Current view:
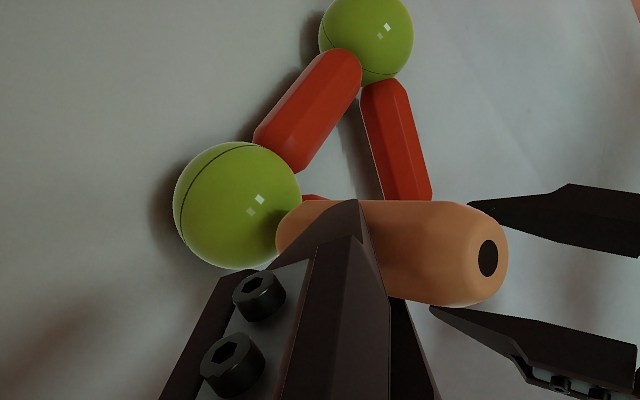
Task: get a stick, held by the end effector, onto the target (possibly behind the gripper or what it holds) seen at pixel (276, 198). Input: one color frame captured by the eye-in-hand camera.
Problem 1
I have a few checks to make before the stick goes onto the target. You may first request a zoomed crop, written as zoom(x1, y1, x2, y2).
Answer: zoom(220, 70, 540, 390)
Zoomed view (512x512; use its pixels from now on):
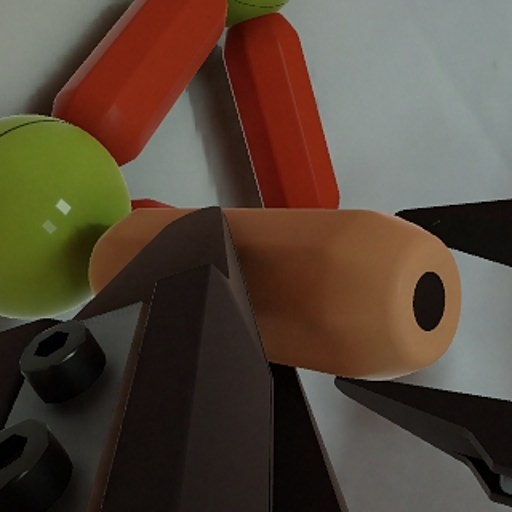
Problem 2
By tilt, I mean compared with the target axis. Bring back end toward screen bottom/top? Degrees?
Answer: Toward screen top, 6°
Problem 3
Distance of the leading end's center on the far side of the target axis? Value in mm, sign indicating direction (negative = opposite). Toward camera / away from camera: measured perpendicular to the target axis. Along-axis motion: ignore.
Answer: 1.3
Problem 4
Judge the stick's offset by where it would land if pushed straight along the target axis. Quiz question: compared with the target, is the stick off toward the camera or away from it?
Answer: Away from it
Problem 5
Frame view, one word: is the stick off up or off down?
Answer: down
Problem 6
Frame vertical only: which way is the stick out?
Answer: Toward the bottom
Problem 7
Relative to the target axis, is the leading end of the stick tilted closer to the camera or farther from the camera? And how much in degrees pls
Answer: farther, 2 degrees
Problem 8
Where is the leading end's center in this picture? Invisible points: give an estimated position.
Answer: (122, 268)
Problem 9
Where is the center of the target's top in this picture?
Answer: (90, 205)
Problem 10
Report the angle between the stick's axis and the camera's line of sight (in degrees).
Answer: 38 degrees
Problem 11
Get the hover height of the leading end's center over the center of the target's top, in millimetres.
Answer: 4.0 mm
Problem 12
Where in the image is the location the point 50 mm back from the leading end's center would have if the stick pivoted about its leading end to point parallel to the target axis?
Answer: (428, 244)
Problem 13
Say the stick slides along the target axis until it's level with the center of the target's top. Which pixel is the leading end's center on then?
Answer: (105, 270)
